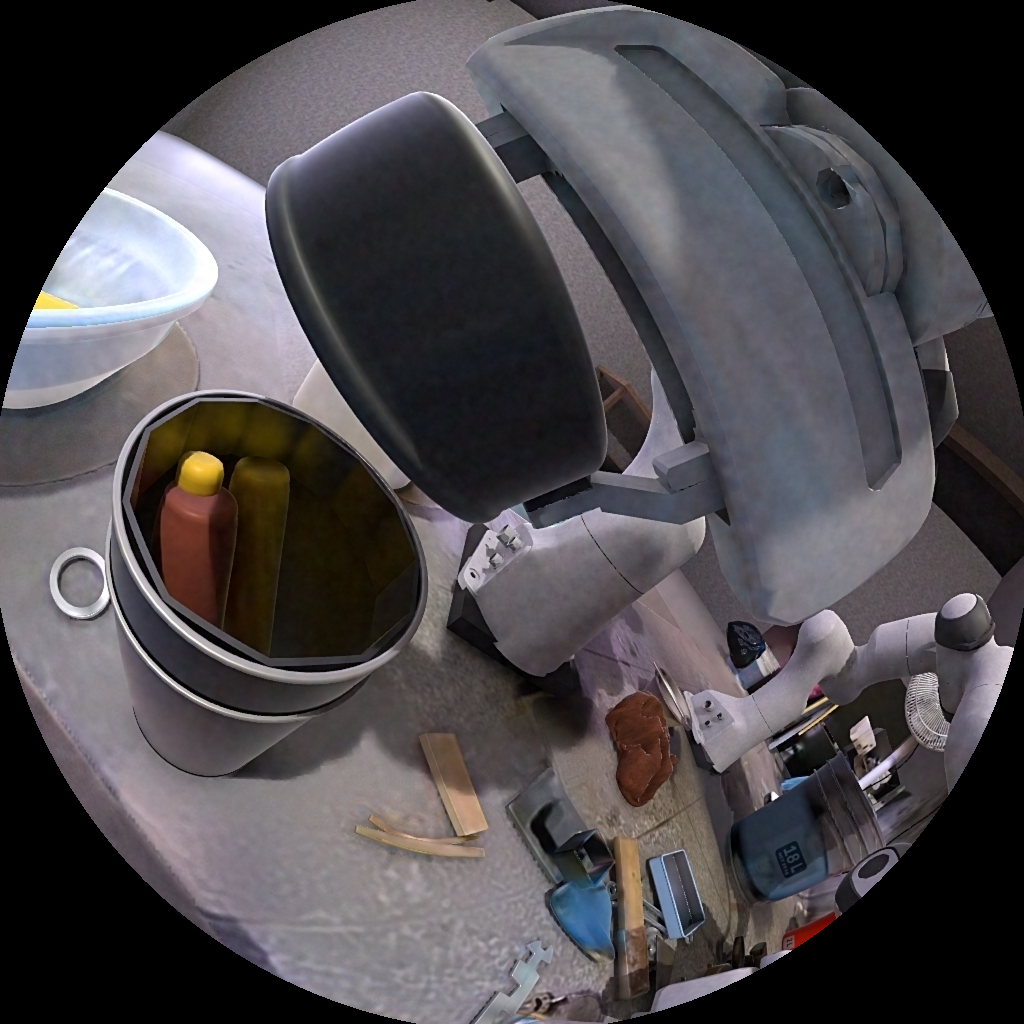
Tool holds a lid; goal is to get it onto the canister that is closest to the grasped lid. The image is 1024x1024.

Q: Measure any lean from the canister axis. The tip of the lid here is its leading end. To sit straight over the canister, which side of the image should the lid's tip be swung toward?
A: Right
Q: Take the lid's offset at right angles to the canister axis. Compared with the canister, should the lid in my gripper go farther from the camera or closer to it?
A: It should go closer to the camera.
